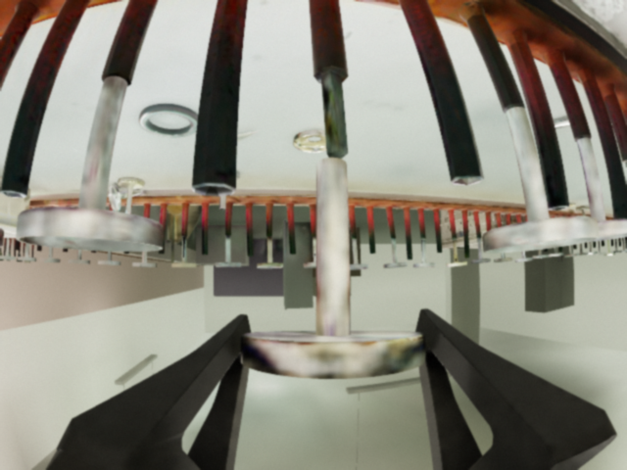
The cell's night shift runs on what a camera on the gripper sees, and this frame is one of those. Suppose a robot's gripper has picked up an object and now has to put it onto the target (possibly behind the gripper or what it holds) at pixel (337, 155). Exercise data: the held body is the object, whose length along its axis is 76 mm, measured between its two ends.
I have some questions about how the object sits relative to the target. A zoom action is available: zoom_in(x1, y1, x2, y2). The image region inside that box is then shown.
zoom_in(270, 130, 390, 250)
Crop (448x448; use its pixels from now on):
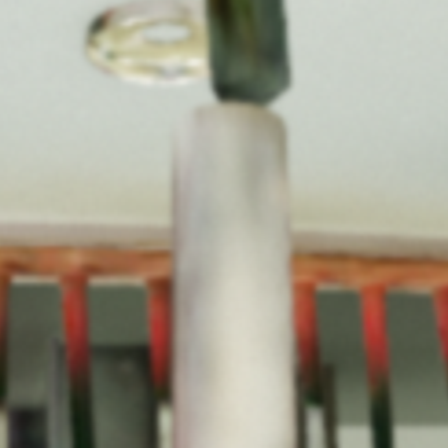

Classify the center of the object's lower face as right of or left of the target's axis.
Left

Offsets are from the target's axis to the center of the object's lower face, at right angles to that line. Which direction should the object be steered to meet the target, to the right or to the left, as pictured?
It should be steered to the right.

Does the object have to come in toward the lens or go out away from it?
out

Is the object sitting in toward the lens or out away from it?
in

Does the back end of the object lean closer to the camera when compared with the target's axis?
Yes

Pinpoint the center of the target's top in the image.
(251, 95)

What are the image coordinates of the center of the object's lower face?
(228, 129)

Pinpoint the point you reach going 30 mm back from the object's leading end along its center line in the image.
(233, 397)

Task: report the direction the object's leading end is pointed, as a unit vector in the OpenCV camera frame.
[0.00, -0.97, 0.26]

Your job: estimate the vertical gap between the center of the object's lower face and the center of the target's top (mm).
5 mm

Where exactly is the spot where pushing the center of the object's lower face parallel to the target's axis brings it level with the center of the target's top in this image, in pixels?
(227, 90)

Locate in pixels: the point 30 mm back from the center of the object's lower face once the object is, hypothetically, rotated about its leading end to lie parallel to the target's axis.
(236, 404)

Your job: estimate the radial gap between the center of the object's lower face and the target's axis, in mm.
3 mm
